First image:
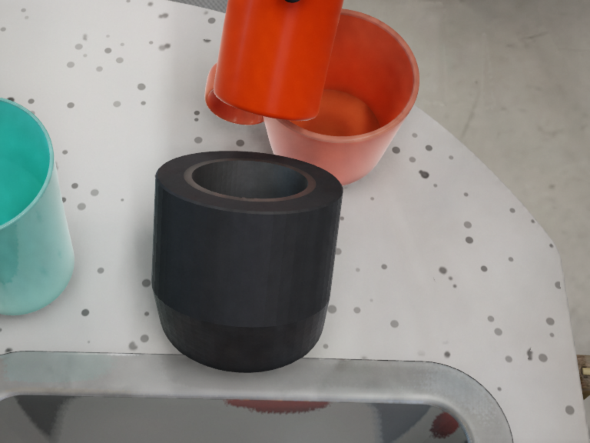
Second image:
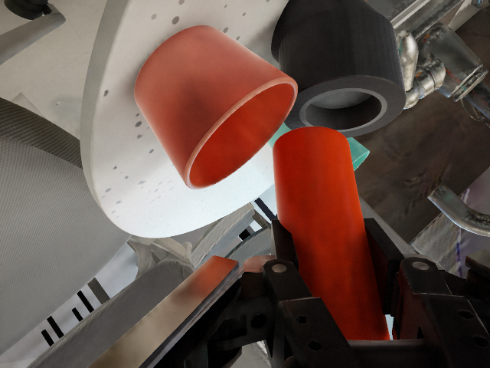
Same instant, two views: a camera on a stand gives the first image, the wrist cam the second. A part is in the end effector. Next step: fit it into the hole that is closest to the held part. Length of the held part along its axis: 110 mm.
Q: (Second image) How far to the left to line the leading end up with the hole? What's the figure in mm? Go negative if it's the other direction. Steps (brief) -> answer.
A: Leading end at (310, 146), hole at (342, 112)
Gap along the axis ≈ 19.0 mm
Pushed straight in, it lands at (307, 110)
Its miss has a component of 34.5 px to the left
Scale that way ≈ 2.17 px/mm
Offset = 34.5 / 2.17 = 15.9 mm
Answer: -15.9

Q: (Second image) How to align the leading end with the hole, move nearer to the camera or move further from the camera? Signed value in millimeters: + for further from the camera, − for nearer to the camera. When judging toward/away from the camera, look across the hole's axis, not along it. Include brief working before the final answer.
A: The second image: leading end at (310, 146), hole at (342, 112)
The first image: leading end at (265, 105), hole at (250, 178)
Let g be the gap along the axis, d the offset away from the second image's camera, and s the offset to the right in the second image
s ≈ -15.9 mm
In the second image it looks 13.2 mm out along the axis: 0.87 g + 0.49 d + 0.02 s = 13.2
In the first image it looks 2.8 mm across the axis (right is positive): -0.98 d + 0.2 s = 2.8
Solving: g = 19.0 mm, d = -6.1 mm
Answer: 6.1

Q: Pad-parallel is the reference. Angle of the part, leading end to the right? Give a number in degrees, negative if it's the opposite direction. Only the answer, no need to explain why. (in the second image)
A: 2

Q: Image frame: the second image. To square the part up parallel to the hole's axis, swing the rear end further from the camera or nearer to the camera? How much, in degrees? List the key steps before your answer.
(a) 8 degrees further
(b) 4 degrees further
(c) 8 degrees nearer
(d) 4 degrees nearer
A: If it were straight, the part would be seen about 65° from end-on
It's seen about 57° from end-on
Its rear end leans 65 - 57 = 8° nearer to the camera, so its leading end points further from the camera
Answer: a
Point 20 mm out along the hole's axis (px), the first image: (255, 114)
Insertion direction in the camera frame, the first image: [-0.10, 0.93, 0.36]
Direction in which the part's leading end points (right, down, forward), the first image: [-0.23, 0.91, 0.33]
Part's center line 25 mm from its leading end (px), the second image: (313, 196)
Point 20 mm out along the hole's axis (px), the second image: (346, 150)
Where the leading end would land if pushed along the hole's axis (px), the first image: (260, 162)

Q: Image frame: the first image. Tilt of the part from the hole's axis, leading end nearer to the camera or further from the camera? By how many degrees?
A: 1 degree nearer

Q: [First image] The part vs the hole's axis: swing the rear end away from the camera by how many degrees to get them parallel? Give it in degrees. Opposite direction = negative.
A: -1

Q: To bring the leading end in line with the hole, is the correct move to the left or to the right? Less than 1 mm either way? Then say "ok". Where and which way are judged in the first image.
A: Left

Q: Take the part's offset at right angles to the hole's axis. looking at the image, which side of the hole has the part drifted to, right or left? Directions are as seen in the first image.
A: right
